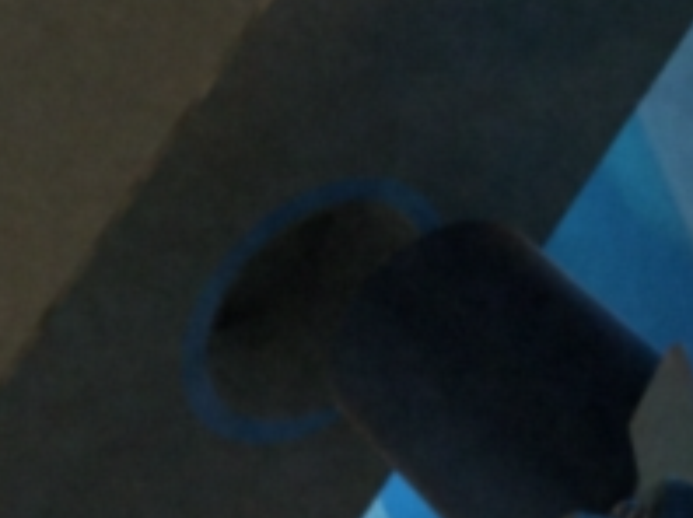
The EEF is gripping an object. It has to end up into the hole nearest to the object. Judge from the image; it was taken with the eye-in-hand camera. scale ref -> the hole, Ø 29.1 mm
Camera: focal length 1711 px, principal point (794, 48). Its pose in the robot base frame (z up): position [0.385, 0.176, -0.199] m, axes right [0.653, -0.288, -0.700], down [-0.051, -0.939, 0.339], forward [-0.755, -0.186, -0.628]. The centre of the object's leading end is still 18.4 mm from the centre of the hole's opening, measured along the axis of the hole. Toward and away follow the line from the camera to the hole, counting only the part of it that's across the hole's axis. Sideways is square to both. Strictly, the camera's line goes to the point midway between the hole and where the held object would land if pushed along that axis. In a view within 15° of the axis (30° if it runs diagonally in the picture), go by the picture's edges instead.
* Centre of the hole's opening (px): (322, 311)
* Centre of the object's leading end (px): (439, 328)
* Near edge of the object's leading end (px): (374, 269)
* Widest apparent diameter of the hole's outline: 264 px
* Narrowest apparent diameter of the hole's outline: 170 px
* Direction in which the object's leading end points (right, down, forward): [-0.67, -0.41, 0.62]
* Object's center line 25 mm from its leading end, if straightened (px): (586, 453)
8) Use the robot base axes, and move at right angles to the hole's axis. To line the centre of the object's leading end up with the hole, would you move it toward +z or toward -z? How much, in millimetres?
+z, 3.7 mm
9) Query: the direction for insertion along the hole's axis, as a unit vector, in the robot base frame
[-0.88, 0.48, 0.00]
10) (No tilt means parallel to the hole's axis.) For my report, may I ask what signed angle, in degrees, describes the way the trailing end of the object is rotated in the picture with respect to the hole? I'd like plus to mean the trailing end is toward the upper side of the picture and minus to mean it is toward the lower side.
-2.3°
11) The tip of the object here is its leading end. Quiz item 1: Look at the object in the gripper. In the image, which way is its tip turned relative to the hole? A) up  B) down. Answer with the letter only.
A
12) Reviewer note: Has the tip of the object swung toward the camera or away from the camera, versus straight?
The tip has swung 3.0° away from the camera.
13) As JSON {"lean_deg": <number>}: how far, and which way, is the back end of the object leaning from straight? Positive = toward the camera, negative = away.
{"lean_deg": 3.0}
